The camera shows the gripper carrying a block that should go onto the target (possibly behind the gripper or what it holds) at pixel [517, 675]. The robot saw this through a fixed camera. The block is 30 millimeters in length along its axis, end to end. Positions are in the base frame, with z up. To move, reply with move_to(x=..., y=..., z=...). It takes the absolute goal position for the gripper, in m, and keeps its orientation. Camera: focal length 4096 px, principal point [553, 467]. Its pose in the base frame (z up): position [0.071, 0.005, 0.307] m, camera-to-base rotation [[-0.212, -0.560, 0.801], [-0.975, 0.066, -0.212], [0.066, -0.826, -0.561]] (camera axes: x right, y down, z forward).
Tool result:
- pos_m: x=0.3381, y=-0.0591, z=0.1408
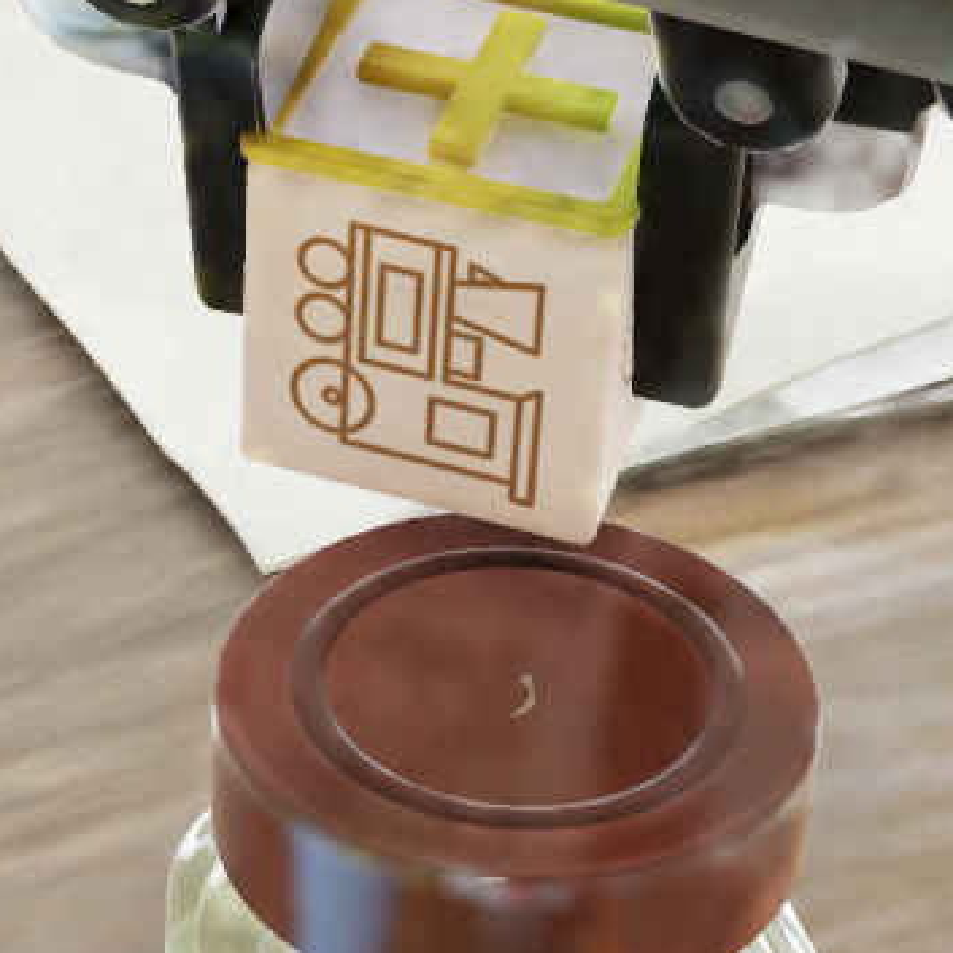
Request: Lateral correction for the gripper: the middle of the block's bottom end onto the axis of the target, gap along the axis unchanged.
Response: move_to(x=0.3079, y=-0.0575, z=0.1408)
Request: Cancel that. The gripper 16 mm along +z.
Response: move_to(x=0.3381, y=-0.0591, z=0.1568)
